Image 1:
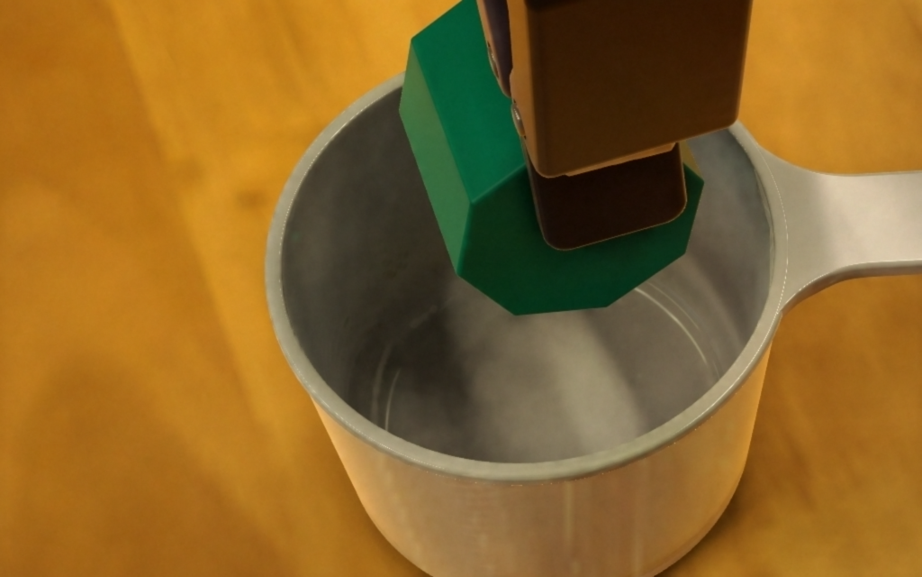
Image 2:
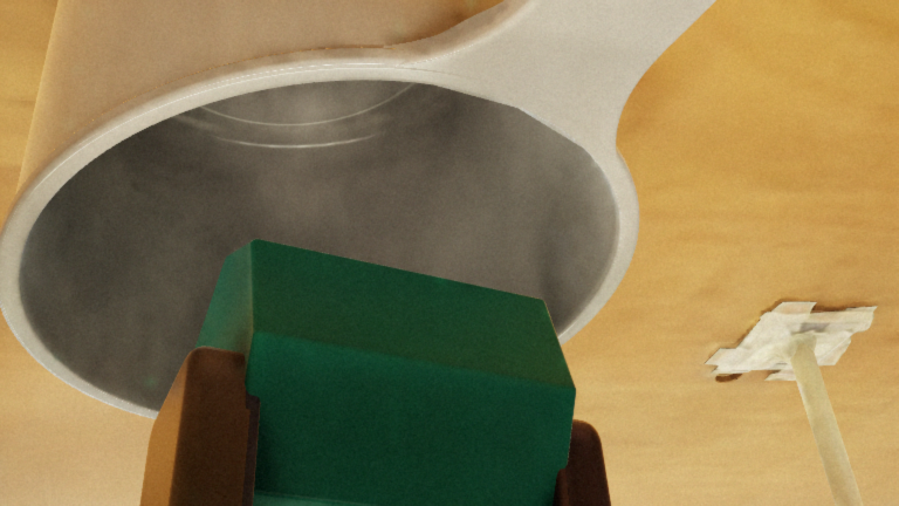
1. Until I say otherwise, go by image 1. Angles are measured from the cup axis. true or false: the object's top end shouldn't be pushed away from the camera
true
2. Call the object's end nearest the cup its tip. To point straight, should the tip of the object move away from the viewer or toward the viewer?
away
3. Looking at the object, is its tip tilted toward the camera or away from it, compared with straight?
toward
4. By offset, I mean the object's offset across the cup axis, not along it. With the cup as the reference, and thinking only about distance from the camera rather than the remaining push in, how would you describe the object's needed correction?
Further from the camera
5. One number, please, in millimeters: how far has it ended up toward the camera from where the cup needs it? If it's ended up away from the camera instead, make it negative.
+0.9 mm
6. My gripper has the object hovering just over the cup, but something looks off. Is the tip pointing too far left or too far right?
Too far left.
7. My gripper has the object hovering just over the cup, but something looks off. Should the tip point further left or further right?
Further right.
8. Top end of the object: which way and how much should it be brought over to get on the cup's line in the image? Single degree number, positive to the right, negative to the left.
-15°
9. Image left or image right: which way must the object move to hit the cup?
Image left
